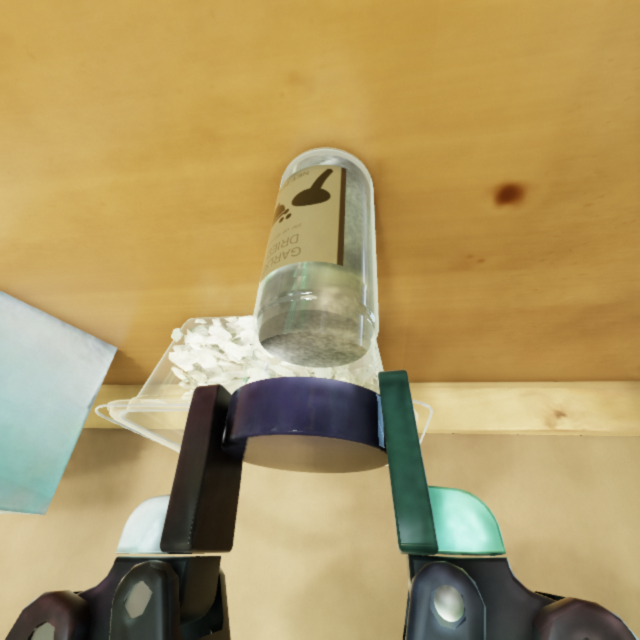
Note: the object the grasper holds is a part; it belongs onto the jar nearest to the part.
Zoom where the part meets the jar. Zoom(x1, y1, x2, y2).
zoom(180, 240, 470, 530)
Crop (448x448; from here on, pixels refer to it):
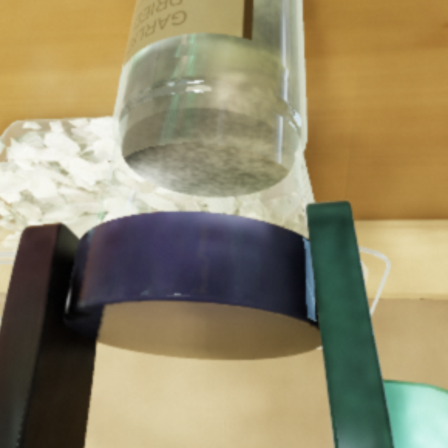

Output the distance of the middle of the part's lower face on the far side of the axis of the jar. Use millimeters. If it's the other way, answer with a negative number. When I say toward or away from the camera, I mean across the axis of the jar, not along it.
-3.0

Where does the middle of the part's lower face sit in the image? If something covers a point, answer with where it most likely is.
(201, 261)

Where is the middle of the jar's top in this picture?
(207, 158)

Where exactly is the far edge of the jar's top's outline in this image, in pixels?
(204, 197)

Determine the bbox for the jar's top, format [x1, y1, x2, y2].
[120, 107, 295, 197]

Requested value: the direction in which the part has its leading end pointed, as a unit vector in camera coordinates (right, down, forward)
[0.05, -0.83, 0.55]

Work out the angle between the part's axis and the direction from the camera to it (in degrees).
71

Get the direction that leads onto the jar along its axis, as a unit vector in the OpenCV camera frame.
[0.06, -0.83, 0.56]

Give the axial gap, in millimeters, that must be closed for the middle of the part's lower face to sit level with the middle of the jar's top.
23.3 mm

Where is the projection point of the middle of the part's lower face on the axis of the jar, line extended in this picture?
(198, 266)

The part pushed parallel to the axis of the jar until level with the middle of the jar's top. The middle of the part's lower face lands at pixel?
(210, 151)

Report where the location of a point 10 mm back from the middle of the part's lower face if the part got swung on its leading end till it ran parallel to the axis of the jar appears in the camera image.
(197, 317)
